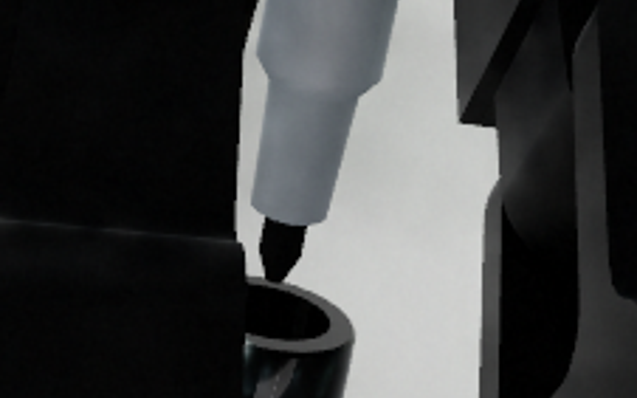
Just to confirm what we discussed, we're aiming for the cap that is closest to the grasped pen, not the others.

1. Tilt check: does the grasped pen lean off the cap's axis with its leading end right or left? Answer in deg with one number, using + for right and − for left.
0

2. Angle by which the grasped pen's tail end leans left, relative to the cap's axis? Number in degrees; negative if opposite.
0

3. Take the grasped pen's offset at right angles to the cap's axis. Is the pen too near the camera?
Yes

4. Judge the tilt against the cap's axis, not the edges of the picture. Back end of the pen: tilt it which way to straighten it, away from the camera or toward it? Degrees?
Away from the camera, 6°

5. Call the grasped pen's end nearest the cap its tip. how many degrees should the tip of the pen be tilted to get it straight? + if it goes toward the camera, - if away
+6°

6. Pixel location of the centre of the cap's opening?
[266, 310]

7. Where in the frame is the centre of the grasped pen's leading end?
[273, 280]

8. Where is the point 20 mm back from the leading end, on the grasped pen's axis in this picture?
[319, 58]

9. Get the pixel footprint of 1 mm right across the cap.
11.4

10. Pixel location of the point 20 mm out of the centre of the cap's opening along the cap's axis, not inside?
[313, 87]

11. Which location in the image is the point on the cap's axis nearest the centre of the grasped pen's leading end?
[274, 273]

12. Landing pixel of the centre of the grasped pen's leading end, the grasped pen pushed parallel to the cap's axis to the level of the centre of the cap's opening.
[266, 318]

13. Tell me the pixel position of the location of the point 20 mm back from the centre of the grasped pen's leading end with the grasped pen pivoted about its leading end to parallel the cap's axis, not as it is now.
[321, 53]

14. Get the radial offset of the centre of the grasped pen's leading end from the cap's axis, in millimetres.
1.6 mm
